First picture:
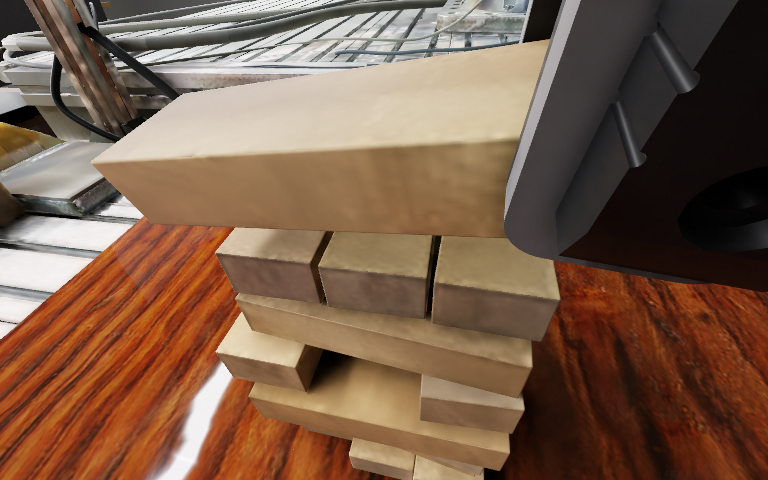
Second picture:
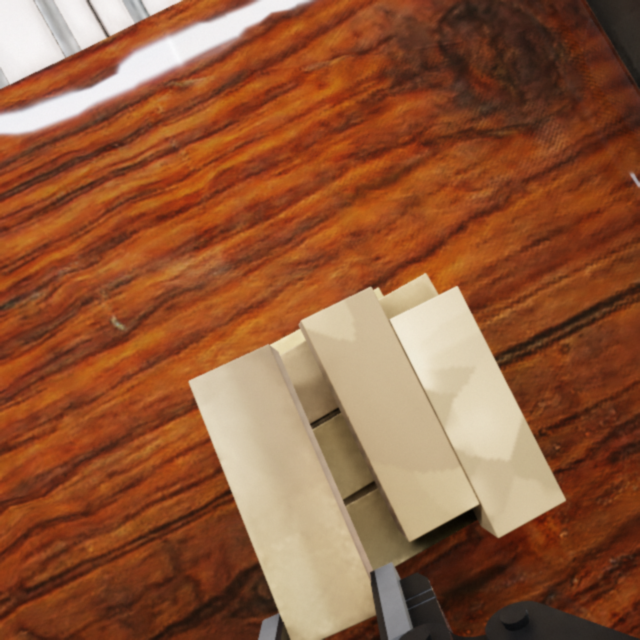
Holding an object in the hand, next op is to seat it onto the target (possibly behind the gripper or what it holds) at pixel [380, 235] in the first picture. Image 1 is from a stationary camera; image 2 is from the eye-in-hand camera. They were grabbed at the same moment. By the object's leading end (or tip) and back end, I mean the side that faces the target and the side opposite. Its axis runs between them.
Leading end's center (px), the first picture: (341, 182)
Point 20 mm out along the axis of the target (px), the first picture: (375, 161)
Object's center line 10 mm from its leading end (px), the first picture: (321, 133)
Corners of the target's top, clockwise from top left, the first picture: (350, 200), (441, 212), (420, 283), (309, 262)
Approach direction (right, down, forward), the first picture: [0.05, 0.76, 0.65]
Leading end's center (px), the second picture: (289, 485)
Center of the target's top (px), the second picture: (322, 466)
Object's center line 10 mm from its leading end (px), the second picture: (284, 488)
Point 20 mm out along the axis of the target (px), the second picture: (328, 477)
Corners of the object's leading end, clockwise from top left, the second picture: (203, 384), (278, 350), (384, 595), (302, 632)
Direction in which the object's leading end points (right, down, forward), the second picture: [0.10, 0.18, 0.98]
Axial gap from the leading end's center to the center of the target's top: 2.11 cm
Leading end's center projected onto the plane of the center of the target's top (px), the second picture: (287, 473)
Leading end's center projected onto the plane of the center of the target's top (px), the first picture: (353, 265)

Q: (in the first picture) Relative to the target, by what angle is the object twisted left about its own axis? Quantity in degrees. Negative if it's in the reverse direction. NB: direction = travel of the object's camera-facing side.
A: 0

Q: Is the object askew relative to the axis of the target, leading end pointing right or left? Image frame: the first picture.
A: Right

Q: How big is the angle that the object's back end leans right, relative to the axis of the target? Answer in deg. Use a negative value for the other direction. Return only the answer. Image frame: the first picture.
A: -11

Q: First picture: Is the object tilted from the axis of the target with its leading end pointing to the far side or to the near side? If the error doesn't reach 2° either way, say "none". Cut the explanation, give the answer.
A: Far side

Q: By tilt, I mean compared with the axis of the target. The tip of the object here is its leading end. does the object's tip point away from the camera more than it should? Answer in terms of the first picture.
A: yes

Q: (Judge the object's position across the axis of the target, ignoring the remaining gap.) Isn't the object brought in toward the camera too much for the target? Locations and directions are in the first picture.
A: Yes

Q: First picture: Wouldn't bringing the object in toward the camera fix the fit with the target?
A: No

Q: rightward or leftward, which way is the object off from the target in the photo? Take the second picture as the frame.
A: leftward

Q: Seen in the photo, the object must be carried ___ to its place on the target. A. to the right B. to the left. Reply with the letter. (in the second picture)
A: A
